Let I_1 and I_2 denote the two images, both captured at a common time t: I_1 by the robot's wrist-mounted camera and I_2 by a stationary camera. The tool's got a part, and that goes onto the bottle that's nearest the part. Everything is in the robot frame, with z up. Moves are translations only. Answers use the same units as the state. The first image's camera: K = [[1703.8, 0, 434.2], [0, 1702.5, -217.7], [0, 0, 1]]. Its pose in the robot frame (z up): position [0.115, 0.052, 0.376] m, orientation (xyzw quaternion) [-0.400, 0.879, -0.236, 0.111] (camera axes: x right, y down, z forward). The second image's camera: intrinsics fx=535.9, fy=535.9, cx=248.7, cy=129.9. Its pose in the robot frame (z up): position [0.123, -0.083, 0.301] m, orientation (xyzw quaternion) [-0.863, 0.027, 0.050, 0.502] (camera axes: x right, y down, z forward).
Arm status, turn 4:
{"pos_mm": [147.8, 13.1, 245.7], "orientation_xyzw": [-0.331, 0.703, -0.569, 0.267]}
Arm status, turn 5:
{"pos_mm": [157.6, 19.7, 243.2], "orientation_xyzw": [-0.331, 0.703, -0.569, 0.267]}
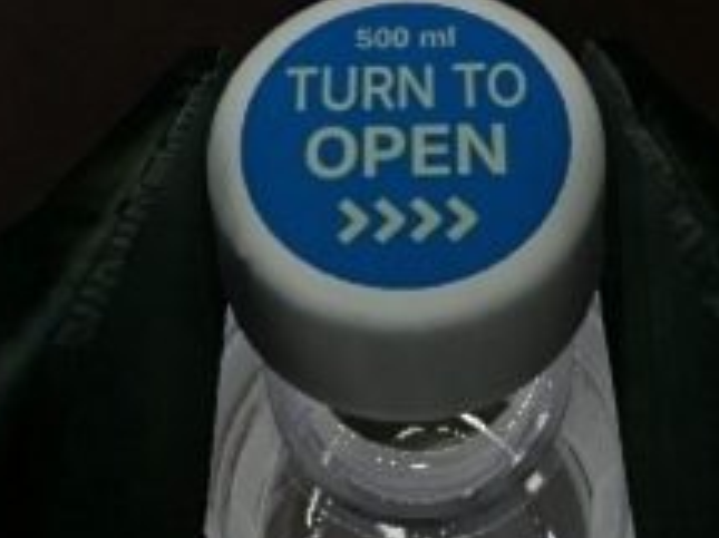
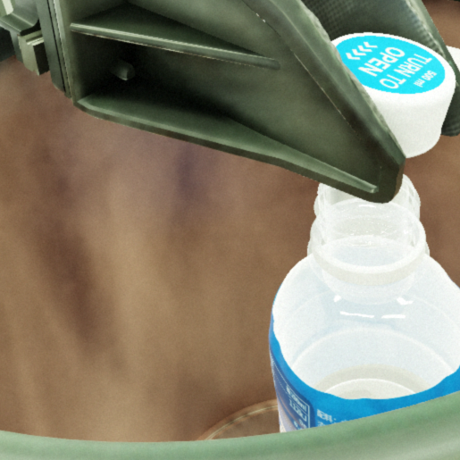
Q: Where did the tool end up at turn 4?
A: [147.8, 13.1, 245.7]

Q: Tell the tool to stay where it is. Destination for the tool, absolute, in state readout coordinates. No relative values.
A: [157.6, 19.7, 243.2]
